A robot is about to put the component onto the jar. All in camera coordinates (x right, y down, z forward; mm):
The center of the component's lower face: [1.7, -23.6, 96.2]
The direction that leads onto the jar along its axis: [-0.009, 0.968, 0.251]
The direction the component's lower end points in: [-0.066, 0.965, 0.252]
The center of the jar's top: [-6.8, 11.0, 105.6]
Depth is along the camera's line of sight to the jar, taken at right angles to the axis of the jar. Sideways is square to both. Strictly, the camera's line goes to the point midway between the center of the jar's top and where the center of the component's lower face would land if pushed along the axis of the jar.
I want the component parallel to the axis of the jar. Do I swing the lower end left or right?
Right
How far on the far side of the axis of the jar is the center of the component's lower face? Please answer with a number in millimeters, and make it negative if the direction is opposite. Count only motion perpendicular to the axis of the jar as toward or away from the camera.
-0.7
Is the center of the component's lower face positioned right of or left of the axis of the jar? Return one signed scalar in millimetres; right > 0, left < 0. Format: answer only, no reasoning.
8.1
